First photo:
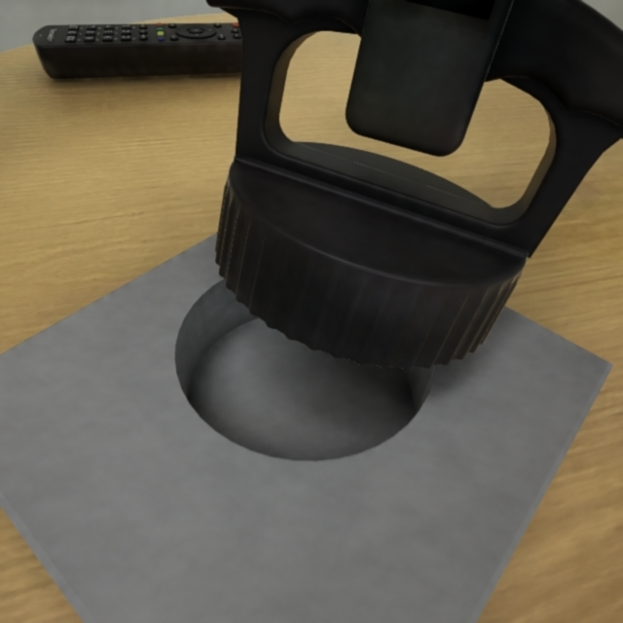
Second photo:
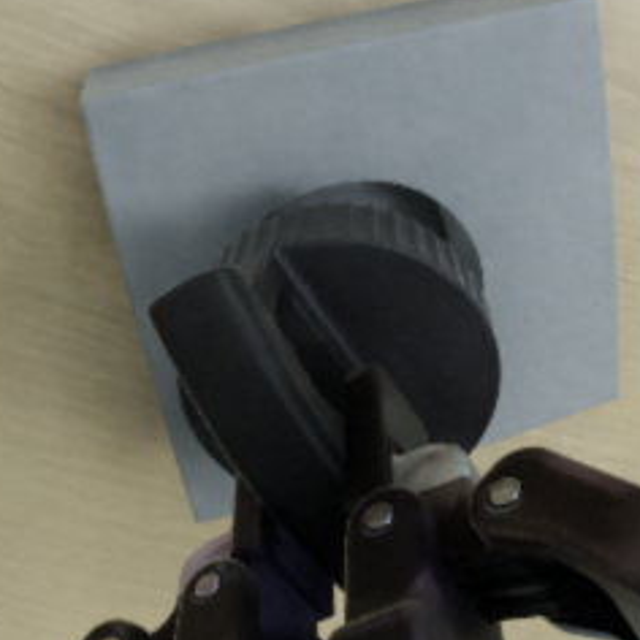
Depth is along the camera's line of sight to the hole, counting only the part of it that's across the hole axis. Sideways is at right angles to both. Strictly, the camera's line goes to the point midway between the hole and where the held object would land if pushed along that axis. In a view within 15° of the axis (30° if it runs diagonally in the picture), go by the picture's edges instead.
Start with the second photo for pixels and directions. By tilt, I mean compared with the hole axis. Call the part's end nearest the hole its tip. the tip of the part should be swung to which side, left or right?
left
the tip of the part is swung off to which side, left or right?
right
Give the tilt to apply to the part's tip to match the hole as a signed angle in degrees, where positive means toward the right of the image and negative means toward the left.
-13.2°
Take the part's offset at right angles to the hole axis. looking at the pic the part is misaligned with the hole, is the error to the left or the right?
to the left
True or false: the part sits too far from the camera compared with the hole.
False
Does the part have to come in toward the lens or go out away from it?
out
